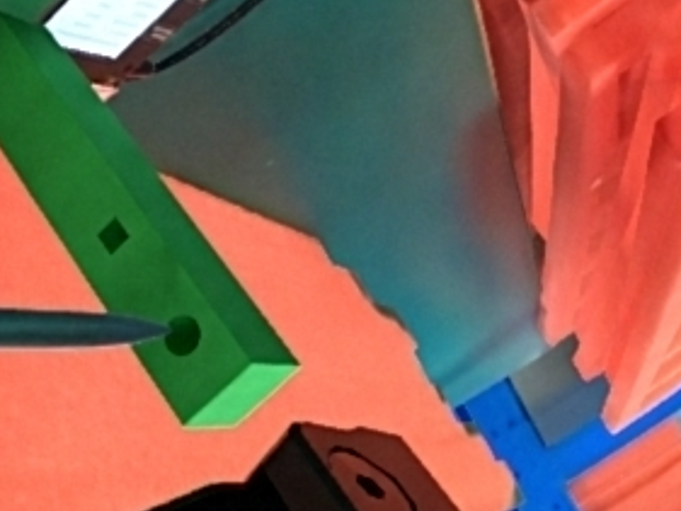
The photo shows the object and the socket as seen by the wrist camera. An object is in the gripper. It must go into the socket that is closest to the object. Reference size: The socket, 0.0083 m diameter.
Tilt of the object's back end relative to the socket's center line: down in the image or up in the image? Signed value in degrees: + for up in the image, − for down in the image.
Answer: -3

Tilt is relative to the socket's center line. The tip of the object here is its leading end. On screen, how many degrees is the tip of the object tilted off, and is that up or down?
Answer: 3°, up
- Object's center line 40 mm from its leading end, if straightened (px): (37, 316)
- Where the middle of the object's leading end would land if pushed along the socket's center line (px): (181, 331)
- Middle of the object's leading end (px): (167, 330)
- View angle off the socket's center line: 32 degrees
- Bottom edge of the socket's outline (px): (179, 356)
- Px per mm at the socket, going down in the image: 5.1
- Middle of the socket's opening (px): (182, 335)

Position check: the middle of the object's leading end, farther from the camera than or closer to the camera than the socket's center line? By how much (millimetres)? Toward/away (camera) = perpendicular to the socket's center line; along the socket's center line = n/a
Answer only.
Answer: 0 mm
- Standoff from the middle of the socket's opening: 5 mm
